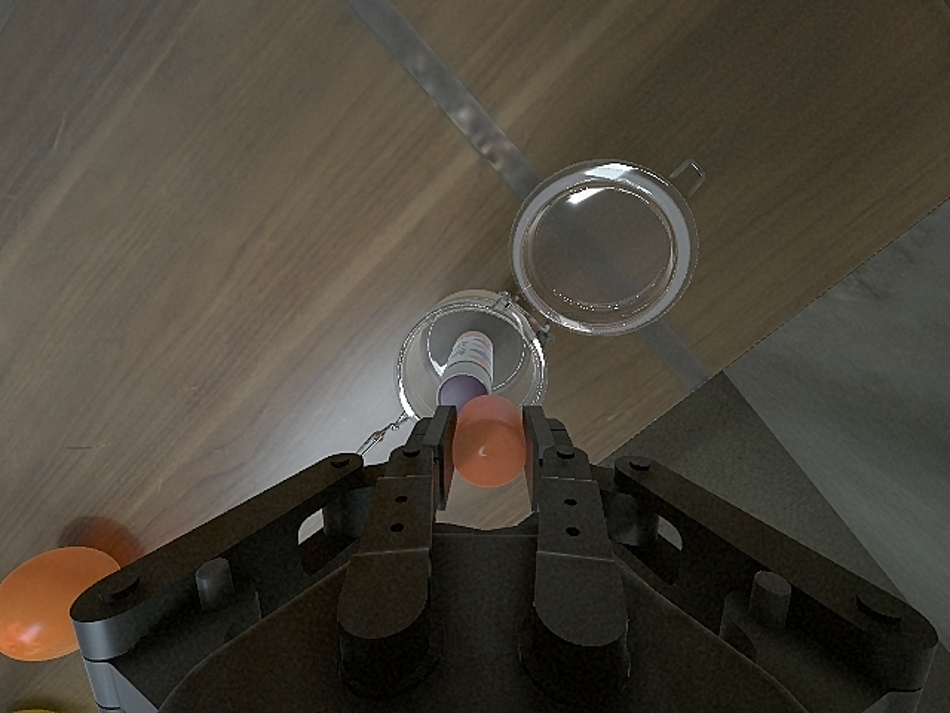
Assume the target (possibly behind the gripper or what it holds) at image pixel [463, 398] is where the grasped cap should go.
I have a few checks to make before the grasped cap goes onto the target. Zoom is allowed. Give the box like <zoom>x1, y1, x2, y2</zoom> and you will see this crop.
<zoom>390, 300, 590, 500</zoom>
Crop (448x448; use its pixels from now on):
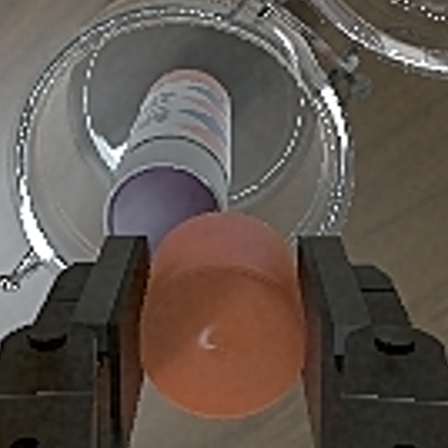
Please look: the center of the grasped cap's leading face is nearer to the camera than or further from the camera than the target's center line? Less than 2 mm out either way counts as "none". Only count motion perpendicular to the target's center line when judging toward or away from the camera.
Further
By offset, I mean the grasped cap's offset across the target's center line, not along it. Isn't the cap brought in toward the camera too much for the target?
No
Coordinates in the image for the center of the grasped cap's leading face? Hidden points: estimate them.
(223, 280)
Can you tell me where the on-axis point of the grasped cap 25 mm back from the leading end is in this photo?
(222, 347)
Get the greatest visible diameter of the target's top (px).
124 px
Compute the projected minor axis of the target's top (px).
114 px
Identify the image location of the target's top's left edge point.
(102, 213)
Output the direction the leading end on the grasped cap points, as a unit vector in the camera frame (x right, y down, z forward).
[0.05, -0.25, 0.97]
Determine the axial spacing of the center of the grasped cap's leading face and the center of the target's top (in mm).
18.8 mm
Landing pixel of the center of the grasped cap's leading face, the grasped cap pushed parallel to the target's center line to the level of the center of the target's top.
(224, 242)
